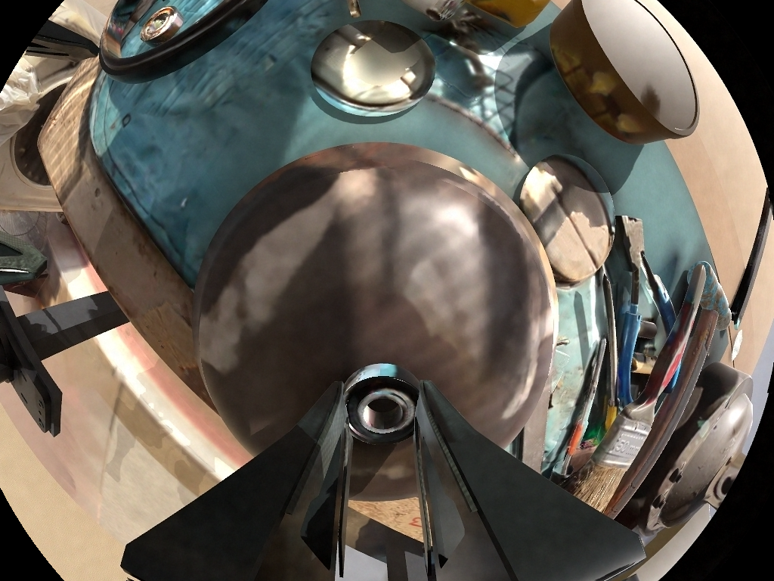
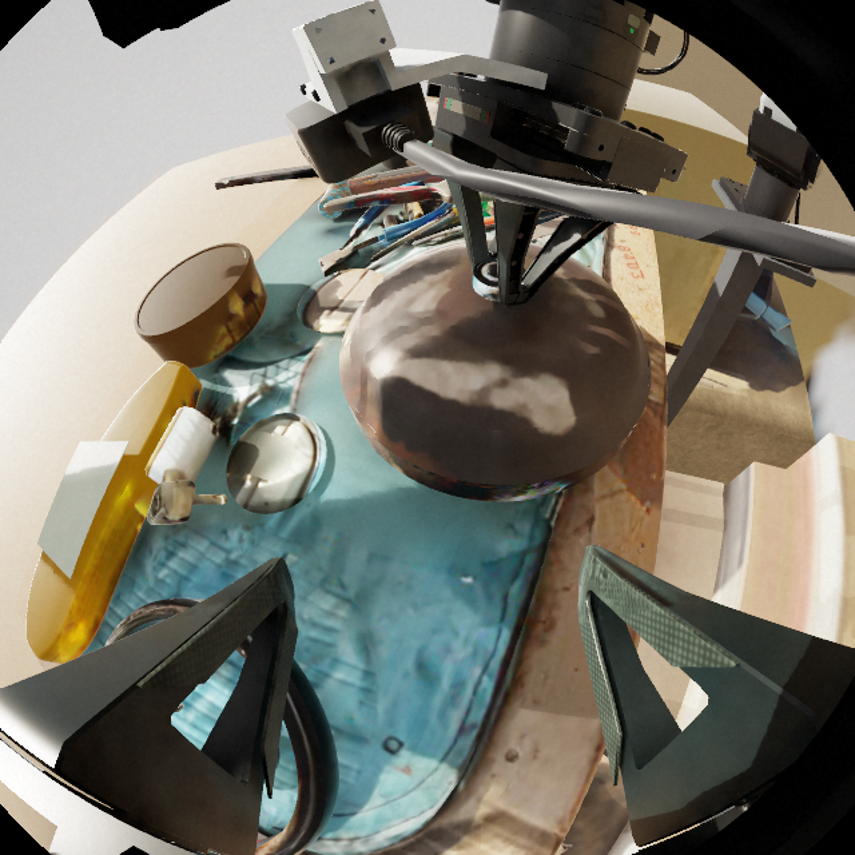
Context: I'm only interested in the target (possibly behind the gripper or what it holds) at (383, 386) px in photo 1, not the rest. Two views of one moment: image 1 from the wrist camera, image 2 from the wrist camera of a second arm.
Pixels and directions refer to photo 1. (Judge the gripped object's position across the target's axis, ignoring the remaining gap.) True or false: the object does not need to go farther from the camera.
True
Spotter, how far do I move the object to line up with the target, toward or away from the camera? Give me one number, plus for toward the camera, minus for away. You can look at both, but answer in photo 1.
+1 mm
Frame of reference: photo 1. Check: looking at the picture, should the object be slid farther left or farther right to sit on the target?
Farther right
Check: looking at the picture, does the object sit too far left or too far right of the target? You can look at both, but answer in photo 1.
Too far left
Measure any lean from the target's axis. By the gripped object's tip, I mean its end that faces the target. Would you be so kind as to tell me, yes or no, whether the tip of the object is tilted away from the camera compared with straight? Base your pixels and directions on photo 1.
No
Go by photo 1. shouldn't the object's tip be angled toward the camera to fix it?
no
